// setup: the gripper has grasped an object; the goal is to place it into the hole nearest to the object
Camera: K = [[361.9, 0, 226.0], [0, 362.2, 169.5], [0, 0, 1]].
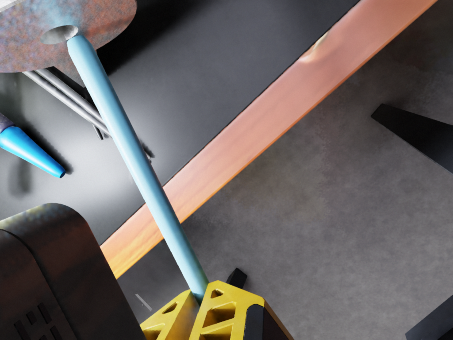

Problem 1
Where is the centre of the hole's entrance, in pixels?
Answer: (59, 35)

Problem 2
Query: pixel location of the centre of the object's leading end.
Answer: (76, 40)

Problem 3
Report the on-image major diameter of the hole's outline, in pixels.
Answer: 40

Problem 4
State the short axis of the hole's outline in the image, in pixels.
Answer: 16

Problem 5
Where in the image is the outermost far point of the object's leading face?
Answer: (77, 43)

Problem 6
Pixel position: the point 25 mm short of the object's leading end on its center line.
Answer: (107, 101)

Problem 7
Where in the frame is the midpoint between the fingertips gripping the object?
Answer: (207, 292)

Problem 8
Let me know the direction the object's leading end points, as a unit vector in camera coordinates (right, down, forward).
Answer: [-0.43, -0.90, -0.10]

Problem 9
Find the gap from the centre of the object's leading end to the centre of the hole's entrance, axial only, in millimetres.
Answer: 1

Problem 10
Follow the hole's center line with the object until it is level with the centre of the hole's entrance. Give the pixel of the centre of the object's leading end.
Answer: (74, 37)

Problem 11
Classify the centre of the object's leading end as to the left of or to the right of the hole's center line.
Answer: Right

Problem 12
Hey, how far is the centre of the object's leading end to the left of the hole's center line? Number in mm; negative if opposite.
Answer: -4

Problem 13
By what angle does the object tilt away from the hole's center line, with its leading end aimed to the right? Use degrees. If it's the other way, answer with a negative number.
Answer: -1

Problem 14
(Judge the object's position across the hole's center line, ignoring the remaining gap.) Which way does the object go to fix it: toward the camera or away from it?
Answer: Toward the camera, 7 mm.

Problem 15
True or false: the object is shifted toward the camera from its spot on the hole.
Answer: False
